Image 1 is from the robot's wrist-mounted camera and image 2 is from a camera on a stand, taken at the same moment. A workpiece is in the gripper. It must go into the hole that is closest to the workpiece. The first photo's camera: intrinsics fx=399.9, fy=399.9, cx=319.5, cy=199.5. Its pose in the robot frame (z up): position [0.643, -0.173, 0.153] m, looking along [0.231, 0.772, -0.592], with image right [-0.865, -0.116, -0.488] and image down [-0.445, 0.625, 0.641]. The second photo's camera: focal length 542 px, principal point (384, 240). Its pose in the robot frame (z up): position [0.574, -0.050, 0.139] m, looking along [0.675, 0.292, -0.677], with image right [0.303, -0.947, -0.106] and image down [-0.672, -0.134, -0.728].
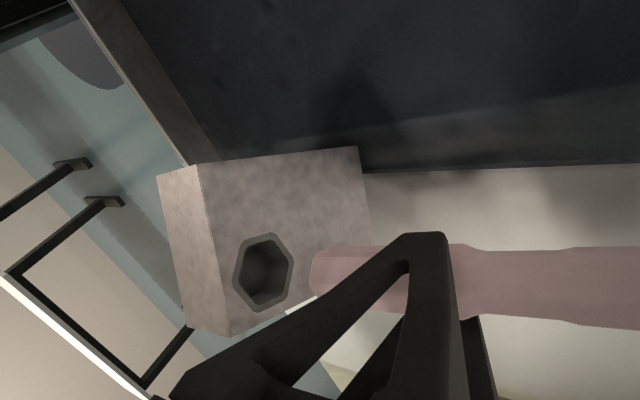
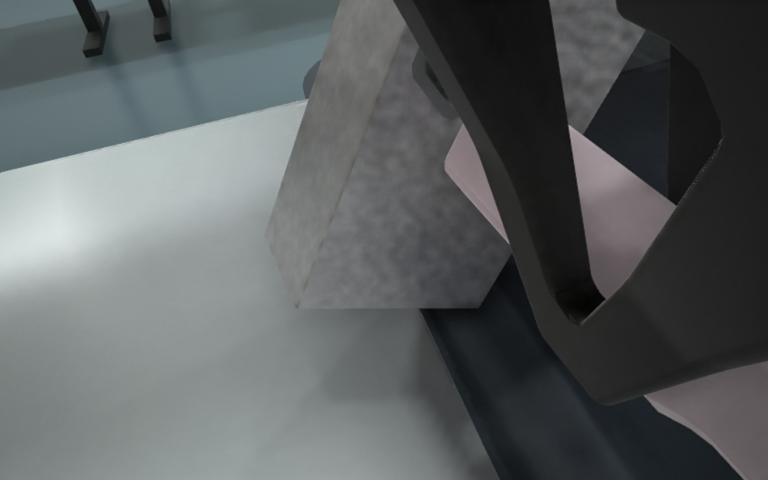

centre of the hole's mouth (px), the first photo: (265, 271)
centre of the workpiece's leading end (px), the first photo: (326, 275)
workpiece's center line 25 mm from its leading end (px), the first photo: (381, 277)
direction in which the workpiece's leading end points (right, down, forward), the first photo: [-0.74, 0.10, 0.66]
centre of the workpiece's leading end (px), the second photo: (492, 144)
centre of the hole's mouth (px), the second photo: (478, 51)
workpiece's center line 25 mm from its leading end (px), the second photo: (574, 220)
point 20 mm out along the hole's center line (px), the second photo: (534, 88)
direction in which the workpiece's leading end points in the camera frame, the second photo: [-0.40, -0.62, 0.68]
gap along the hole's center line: 22 mm
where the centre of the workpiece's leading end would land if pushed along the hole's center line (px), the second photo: (439, 98)
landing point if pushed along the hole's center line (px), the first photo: (288, 273)

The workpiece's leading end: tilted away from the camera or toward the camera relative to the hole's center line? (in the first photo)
toward

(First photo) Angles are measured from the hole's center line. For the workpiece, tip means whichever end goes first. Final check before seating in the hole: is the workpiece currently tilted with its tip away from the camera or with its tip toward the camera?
It is tilted with its tip 2° toward the camera.

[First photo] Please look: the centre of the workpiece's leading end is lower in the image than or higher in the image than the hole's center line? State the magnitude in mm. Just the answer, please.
0 mm

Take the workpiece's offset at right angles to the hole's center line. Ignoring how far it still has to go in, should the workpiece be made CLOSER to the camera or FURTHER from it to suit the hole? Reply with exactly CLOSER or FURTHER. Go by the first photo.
CLOSER

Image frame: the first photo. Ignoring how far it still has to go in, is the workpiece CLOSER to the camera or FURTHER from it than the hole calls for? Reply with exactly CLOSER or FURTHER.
FURTHER

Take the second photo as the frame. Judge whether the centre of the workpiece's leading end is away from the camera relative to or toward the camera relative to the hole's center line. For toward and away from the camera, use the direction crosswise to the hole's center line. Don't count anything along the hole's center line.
toward

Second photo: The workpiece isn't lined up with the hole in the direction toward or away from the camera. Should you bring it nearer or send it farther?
Farther
